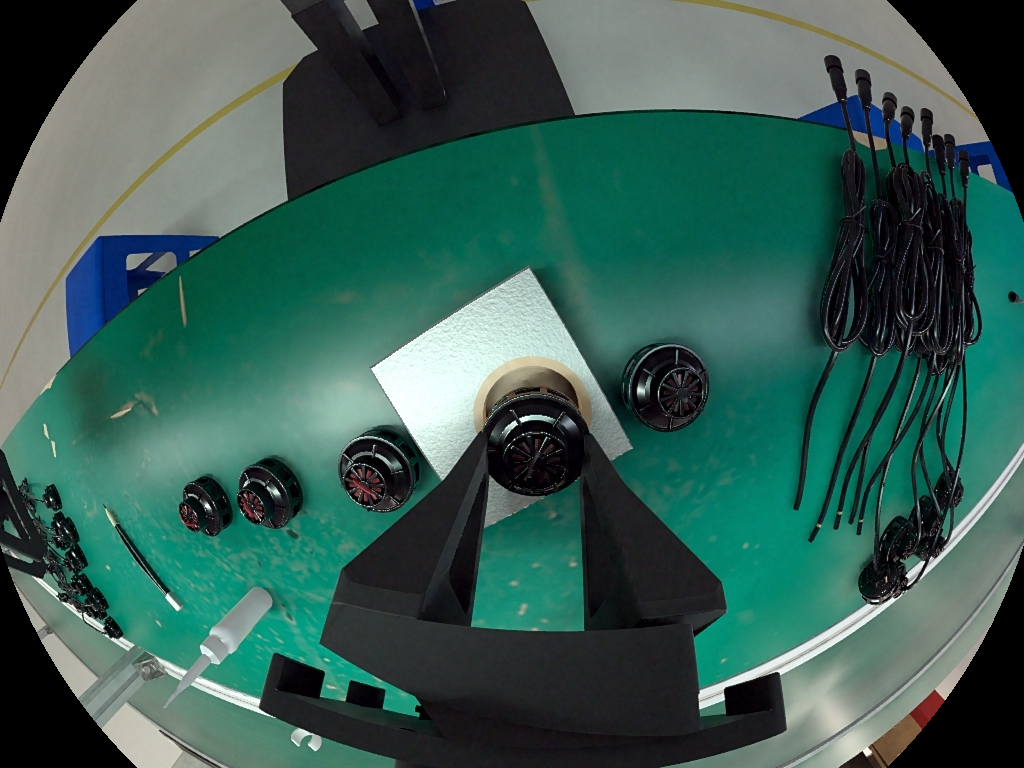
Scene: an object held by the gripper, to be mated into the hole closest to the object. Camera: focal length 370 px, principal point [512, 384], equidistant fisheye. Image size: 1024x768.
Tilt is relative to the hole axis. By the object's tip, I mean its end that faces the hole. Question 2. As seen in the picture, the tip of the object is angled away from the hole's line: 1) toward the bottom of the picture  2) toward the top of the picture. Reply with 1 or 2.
2

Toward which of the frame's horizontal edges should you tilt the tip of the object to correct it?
Toward the bottom edge

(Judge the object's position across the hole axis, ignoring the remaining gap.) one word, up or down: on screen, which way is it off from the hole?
down

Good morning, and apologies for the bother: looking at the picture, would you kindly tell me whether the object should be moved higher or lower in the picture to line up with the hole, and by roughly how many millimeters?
Higher, by 6.1 mm

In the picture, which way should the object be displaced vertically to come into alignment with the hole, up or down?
Up

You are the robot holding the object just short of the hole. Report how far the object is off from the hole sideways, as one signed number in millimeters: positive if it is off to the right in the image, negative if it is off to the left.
+0.8 mm

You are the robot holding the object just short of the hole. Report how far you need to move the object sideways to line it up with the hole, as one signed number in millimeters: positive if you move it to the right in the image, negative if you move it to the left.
-0.8 mm

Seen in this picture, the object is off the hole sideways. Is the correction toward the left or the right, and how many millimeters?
Toward the left, 0.8 mm
